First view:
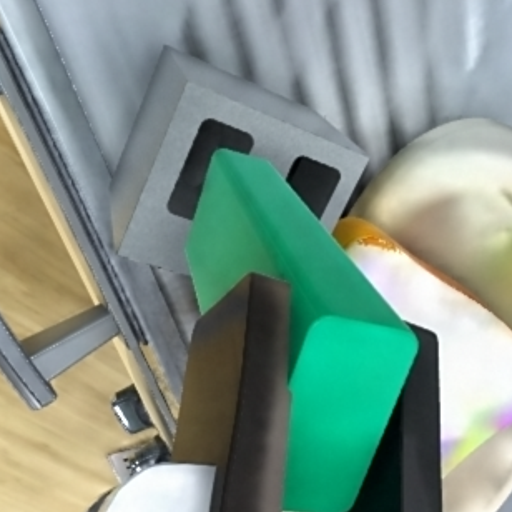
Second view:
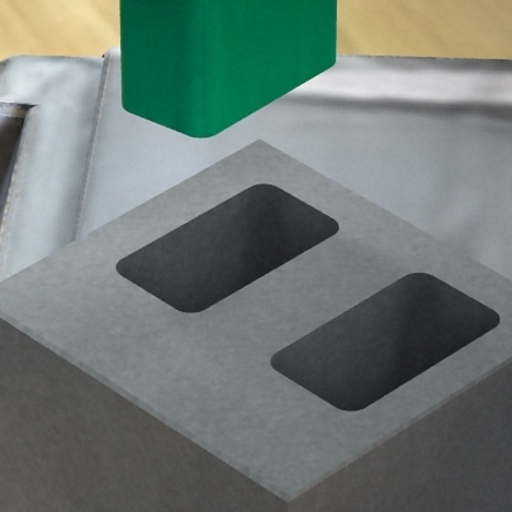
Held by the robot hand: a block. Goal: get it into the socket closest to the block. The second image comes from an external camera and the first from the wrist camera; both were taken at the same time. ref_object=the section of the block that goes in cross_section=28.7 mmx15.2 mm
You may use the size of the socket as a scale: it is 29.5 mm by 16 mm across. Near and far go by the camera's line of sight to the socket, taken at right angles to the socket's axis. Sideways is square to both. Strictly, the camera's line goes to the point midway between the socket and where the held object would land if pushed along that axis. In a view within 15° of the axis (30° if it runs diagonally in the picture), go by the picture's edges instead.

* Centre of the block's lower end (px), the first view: (228, 209)
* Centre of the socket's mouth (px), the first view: (210, 174)
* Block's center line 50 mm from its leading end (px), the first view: (269, 293)
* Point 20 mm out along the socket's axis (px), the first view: (223, 200)
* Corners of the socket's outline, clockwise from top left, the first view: (204, 115), (257, 136), (215, 228), (163, 211)
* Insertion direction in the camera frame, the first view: [-0.28, -0.42, 0.86]
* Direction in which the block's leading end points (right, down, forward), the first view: [-0.25, -0.35, 0.90]
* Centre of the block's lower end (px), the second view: (229, 84)
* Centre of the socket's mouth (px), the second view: (228, 246)
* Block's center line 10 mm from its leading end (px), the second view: (229, 15)
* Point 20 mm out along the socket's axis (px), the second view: (228, 123)
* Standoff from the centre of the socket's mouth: 26.1 mm
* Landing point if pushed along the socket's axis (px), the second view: (229, 247)
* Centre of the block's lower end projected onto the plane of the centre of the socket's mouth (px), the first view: (210, 174)
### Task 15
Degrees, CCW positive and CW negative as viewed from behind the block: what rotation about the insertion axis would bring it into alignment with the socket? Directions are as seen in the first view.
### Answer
-6.0°
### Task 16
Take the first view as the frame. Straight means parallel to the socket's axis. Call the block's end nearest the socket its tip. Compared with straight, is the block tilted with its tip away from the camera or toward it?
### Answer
It's tilted with its tip away from the camera.
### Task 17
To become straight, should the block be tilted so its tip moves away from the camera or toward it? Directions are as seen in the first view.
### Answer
It should be tilted so its tip moves toward the camera.
